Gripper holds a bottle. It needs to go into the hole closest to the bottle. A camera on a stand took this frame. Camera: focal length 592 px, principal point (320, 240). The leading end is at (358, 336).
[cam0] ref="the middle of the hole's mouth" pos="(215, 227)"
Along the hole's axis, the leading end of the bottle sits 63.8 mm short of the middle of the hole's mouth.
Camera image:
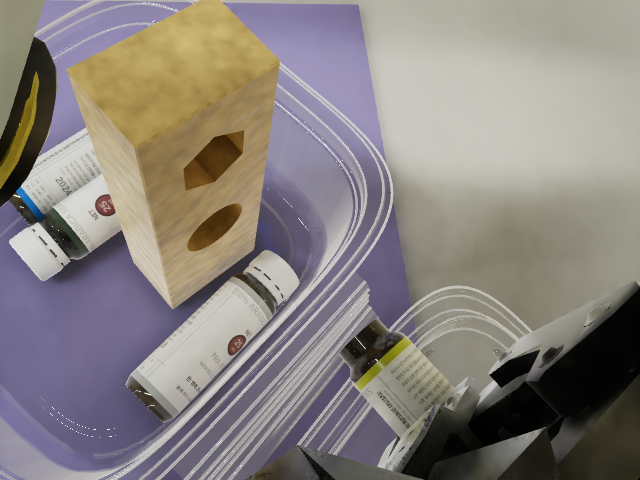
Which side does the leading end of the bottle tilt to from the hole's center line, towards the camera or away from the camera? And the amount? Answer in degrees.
2° away
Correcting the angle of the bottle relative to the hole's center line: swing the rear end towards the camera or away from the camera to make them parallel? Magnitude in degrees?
2° away
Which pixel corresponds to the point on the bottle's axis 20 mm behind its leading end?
(399, 381)
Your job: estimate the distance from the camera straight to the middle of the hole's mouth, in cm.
21.9 cm
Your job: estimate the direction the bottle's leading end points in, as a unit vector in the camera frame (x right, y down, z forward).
[-0.66, -0.71, 0.25]
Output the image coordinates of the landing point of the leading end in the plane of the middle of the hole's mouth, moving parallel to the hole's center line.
(239, 205)
